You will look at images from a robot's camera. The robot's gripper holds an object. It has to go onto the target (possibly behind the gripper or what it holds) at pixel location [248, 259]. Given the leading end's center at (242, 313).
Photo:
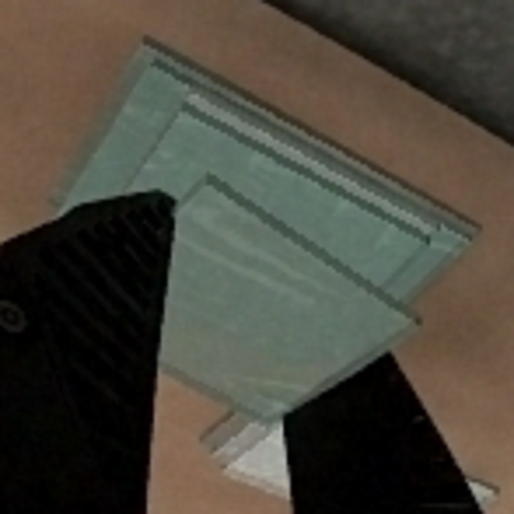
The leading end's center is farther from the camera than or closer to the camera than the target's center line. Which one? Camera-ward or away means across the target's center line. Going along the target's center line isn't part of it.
Farther

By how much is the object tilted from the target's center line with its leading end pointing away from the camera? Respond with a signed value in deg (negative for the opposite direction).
0

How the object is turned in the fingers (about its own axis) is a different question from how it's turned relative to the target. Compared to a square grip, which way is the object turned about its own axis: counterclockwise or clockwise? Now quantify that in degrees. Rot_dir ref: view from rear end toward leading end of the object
2° counterclockwise

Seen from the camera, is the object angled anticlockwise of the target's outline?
No

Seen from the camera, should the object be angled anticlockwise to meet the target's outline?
Yes

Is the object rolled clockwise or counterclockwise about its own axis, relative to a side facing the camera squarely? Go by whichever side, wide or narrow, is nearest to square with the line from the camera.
Clockwise
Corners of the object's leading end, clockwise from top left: (70, 306), (208, 171), (421, 315), (267, 417)
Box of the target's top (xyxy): [73, 109, 433, 373]
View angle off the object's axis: 47°
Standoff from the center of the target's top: 8 mm
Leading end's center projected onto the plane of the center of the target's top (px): (245, 283)
